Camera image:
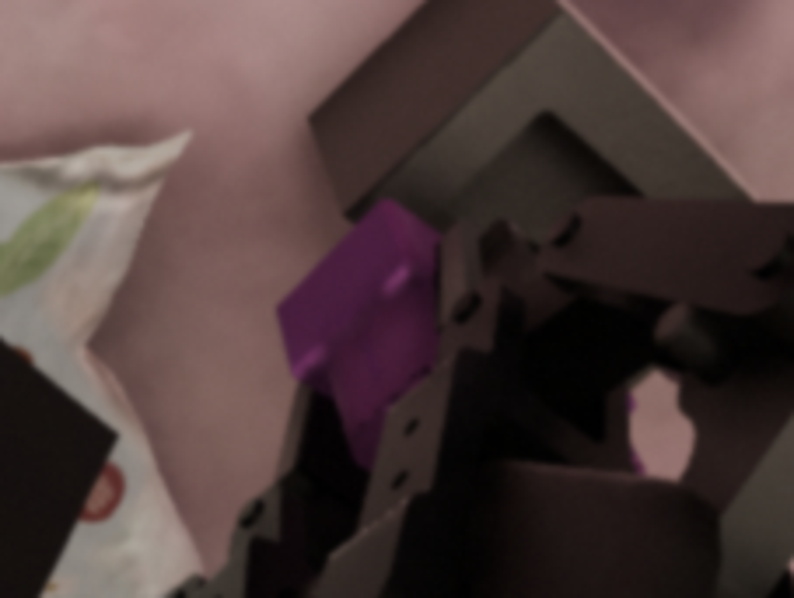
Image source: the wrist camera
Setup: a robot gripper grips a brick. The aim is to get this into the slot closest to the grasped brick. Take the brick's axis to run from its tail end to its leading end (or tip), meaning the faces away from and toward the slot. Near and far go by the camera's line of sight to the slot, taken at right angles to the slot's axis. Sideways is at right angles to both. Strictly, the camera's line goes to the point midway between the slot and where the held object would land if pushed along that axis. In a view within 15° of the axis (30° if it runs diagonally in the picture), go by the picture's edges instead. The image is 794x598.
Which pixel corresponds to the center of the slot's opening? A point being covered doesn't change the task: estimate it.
(585, 248)
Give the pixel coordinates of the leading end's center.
(449, 332)
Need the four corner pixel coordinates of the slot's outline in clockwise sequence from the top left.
(420, 224), (546, 106), (724, 266), (615, 362)
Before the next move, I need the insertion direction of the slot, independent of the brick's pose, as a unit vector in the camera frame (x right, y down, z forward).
[-0.26, -0.46, 0.85]
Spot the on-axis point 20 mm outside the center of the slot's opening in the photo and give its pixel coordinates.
(626, 313)
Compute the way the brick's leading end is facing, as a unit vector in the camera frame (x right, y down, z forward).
[-0.24, -0.41, 0.88]
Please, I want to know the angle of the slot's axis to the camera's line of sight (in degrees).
45.0
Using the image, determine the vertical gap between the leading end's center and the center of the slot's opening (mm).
6
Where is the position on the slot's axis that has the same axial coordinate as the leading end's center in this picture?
(597, 268)
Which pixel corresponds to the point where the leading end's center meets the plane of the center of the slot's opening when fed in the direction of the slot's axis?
(440, 311)
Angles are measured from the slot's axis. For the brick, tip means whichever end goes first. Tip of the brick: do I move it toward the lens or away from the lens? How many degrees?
Toward the lens, 3.4°
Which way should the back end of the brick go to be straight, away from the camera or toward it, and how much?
Away from the camera, 3.4 degrees.
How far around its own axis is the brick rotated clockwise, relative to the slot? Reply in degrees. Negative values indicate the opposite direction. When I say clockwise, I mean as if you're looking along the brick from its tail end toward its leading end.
-1.7
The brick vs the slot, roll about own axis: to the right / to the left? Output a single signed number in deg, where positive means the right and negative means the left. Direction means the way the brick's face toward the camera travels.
-1.7
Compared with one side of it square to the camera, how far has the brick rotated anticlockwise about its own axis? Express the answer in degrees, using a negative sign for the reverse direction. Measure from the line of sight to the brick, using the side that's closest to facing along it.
26.6
